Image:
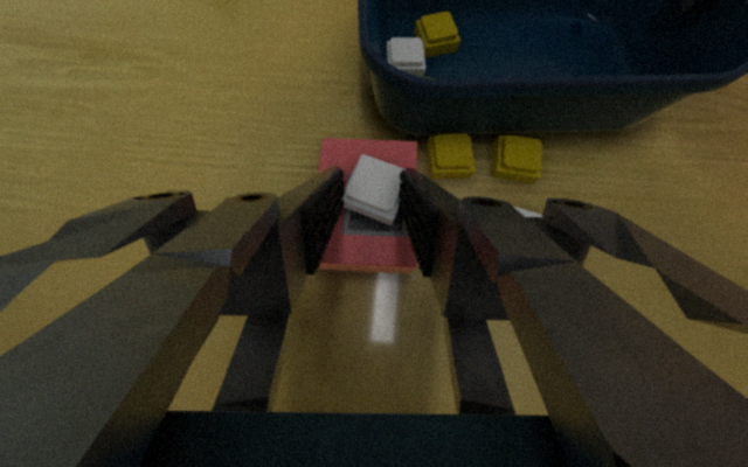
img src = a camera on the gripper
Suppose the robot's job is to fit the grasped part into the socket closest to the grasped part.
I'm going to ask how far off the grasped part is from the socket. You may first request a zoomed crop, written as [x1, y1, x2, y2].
[320, 130, 460, 270]
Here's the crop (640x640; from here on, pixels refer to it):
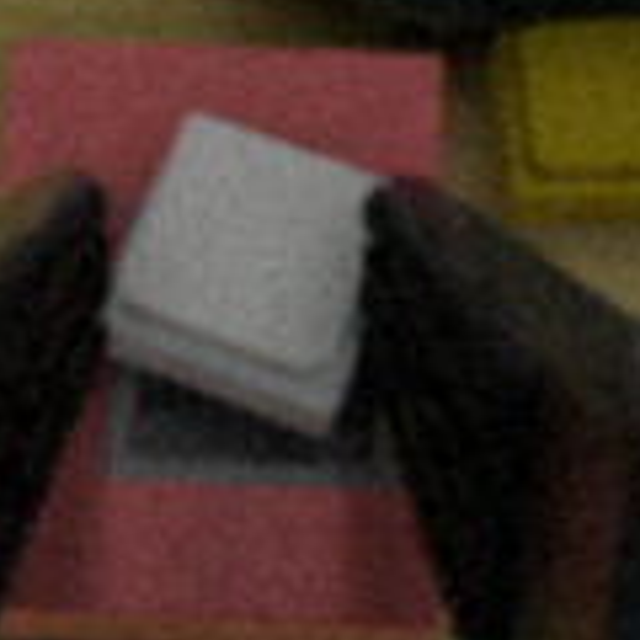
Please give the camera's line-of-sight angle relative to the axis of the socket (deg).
23°
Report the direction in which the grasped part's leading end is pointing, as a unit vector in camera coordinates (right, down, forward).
[0.00, 0.27, 0.96]
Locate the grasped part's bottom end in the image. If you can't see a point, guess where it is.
(256, 290)
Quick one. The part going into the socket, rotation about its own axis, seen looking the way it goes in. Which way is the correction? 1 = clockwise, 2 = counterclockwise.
2
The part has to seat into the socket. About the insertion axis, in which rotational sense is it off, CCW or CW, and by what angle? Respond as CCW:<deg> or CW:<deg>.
CW:20
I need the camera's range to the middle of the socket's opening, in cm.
14.0 cm
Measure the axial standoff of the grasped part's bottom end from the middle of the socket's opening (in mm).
1.7 mm
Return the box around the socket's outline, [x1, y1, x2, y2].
[126, 225, 386, 467]
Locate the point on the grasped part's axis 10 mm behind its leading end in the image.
(257, 254)
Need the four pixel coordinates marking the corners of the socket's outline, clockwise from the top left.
(145, 225), (386, 235), (382, 467), (126, 455)
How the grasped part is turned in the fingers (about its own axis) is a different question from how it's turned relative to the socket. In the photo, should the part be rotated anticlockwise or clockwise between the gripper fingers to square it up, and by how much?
It should be rotated 22° anticlockwise between the fingers.
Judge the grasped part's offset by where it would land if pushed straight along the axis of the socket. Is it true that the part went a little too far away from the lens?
Yes
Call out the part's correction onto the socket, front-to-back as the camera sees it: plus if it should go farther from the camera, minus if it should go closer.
-6.5 mm
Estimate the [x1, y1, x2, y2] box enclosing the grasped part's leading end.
[96, 152, 410, 440]
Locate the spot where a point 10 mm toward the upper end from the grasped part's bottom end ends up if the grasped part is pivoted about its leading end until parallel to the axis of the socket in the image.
(256, 254)
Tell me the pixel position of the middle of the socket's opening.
(260, 342)
